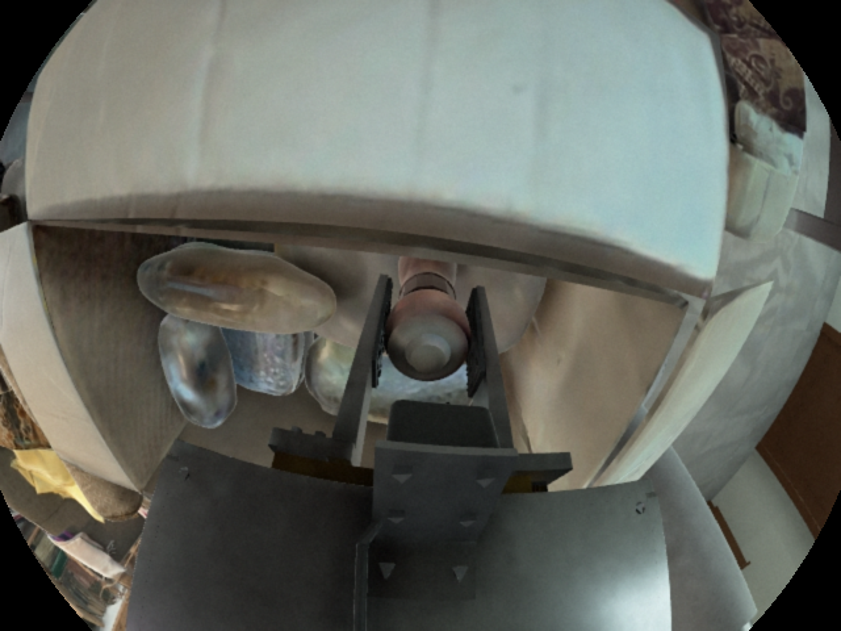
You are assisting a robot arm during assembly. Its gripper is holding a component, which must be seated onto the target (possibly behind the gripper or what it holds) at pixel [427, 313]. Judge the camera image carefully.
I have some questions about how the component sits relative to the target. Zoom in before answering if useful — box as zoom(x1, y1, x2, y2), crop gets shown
zoom(340, 250, 480, 390)
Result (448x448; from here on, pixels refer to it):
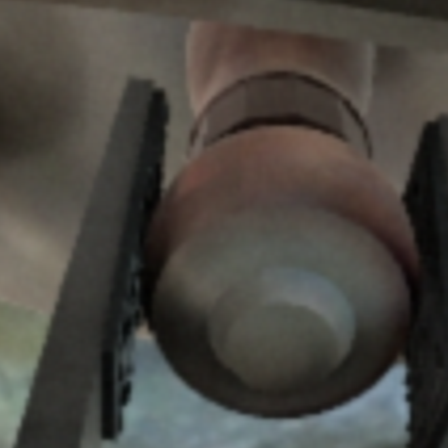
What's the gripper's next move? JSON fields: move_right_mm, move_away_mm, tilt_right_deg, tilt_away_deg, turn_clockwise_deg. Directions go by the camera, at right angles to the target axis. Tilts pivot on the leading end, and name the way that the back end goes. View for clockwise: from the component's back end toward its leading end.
{"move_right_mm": -0.2, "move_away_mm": 5.2, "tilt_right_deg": -1, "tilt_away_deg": -1, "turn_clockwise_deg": 0}
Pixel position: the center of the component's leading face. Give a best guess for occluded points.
(280, 238)
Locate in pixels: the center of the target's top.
(278, 202)
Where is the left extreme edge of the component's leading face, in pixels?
(155, 238)
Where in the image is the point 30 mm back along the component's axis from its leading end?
(282, 348)
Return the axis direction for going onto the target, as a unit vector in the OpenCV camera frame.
[0.02, -0.44, 0.90]
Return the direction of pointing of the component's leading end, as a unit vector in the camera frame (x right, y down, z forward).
[0.01, -0.46, 0.89]
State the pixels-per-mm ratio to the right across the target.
5.6
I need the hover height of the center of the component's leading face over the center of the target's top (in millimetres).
24 mm
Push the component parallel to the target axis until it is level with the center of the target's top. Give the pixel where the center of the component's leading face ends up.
(280, 176)
